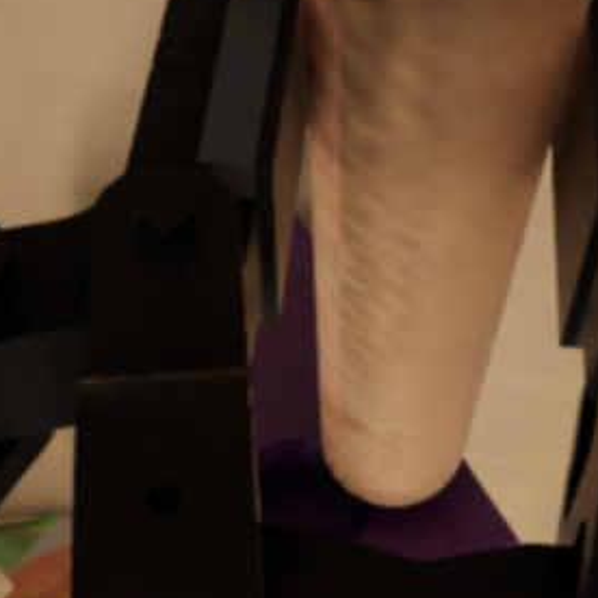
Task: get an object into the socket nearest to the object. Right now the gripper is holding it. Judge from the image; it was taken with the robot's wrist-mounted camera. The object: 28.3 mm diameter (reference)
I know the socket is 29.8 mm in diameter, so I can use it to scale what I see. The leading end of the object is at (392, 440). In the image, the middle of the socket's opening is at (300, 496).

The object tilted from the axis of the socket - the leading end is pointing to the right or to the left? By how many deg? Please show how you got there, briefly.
Leading end at (392, 440)
50 mm back along its center line: (405, 334)
If it were straight, that would be at (411, 252)
The difference has a component of 4.0 px to the left
At about 6.08 px/mm, that's 4.0 / 6.08 = 0.7 mm
Its rear end leans asin(0.7 / 50) = 1° that way, so its leading end points to the right
So: Right, 1°
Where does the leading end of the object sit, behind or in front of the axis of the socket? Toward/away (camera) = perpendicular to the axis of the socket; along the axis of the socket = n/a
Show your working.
Leading end at (392, 440), socket at (300, 496)
Gap along the axis ≈ 7.9 mm
Pushed straight in, it lands at (390, 464)
Its miss has a component of 36.3 px away from the viewer
Scale that way ≈ 3.95 px/mm
Offset = 36.3 / 3.95 = 9.2 mm
So: Behind
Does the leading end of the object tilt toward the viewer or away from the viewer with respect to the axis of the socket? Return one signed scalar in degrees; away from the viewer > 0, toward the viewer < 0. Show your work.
If it were straight, the object would be seen about 39° from end-on
It's seen about 20° from end-on
Its rear end leans 39 - 20 = 19° toward the viewer, so its leading end points away from the viewer
So: +19
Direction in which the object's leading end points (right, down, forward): [-0.07, 0.33, 0.94]
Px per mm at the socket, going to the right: 5.1
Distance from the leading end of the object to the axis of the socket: 19.9 mm
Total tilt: 19°
